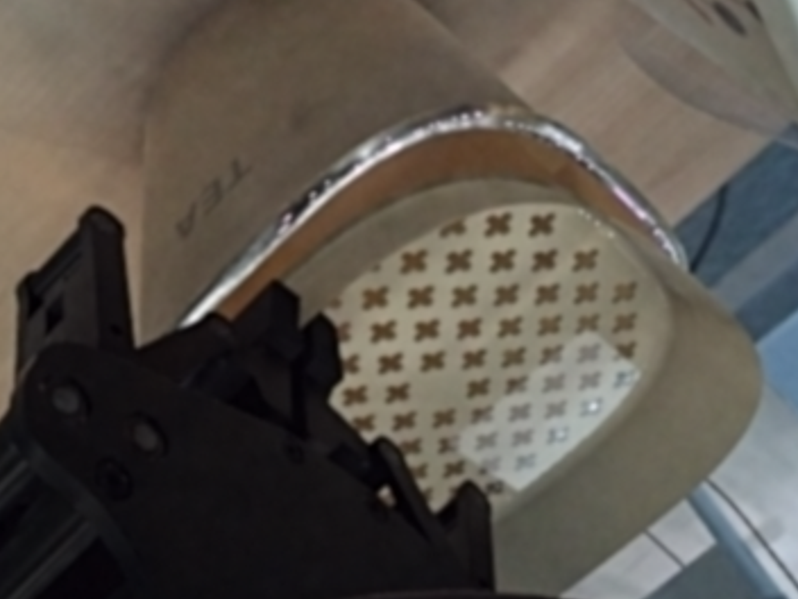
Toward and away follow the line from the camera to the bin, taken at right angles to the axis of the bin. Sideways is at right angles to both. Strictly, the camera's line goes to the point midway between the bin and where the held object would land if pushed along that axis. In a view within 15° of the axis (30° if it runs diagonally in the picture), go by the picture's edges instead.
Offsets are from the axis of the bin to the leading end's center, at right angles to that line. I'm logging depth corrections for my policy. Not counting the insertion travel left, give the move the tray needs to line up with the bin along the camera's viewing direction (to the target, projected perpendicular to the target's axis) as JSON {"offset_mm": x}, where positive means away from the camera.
{"offset_mm": 6.5}
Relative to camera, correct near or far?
Far
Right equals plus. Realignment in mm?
1.3 mm
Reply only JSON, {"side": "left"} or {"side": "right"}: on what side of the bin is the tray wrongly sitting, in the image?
{"side": "left"}
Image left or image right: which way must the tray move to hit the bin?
Image right
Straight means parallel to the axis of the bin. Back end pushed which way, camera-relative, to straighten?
Away from the camera.
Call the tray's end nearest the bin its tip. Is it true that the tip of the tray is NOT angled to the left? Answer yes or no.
yes
